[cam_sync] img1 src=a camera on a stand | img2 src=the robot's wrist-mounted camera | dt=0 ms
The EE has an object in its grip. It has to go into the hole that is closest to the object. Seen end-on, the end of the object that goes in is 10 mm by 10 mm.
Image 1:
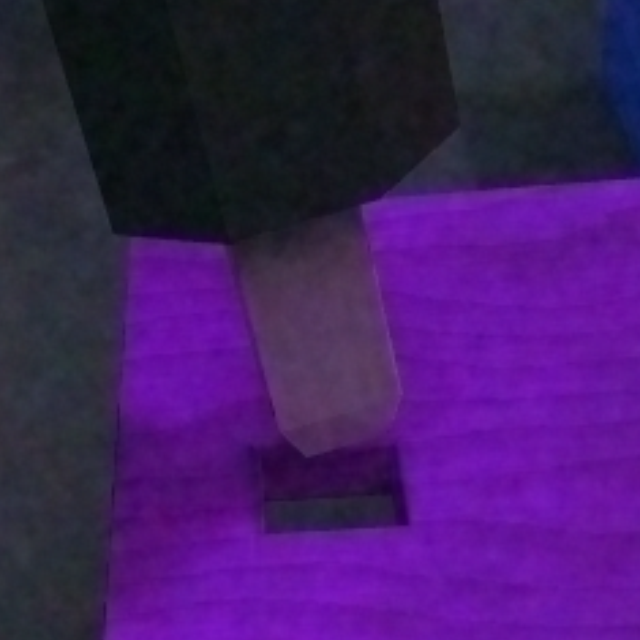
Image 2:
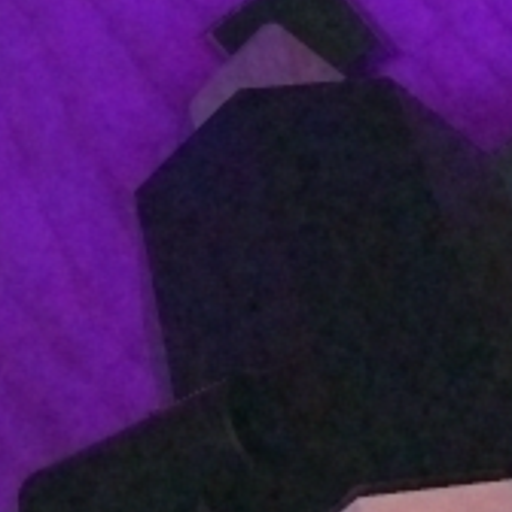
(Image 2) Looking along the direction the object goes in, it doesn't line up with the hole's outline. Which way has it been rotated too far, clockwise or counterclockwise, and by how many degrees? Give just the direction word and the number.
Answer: counterclockwise 9
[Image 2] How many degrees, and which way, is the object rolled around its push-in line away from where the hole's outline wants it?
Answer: 9° counterclockwise.
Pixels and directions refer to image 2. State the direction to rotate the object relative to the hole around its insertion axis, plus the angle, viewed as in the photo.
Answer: clockwise, 9°
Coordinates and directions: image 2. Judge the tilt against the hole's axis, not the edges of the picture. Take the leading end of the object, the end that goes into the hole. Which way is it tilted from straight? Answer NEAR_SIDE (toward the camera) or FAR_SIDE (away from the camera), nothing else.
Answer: NEAR_SIDE
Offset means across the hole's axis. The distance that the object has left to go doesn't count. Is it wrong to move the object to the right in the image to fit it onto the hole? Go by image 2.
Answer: No
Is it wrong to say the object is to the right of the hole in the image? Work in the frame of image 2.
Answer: Yes
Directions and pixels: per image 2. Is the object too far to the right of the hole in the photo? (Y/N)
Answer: N
